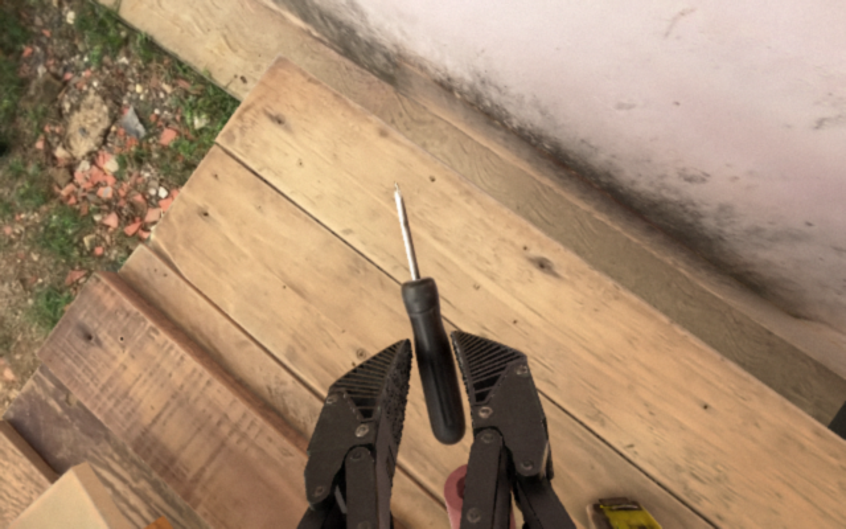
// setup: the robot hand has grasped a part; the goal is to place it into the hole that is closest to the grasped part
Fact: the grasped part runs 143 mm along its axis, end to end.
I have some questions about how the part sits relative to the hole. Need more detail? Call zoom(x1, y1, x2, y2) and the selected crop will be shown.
zoom(340, 279, 590, 529)
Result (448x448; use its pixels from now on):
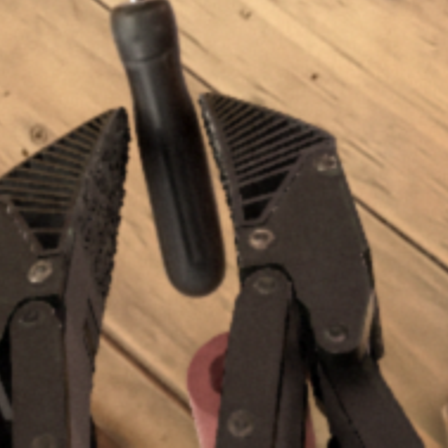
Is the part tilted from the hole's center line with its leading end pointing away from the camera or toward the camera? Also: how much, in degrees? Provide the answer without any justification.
9° toward
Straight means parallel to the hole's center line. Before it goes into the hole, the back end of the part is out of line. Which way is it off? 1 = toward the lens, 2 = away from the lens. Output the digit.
2
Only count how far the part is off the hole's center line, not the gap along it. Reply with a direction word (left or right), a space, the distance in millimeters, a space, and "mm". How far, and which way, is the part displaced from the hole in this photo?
left 7.3 mm
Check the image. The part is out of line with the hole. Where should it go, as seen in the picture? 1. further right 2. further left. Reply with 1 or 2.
1
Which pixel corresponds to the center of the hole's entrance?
(243, 371)
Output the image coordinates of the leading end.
(201, 292)
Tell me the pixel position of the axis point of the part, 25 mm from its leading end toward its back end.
(184, 213)
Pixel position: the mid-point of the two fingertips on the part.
(166, 116)
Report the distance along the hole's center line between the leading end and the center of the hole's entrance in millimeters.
30.1 mm
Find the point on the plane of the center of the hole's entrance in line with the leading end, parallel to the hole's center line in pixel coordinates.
(219, 374)
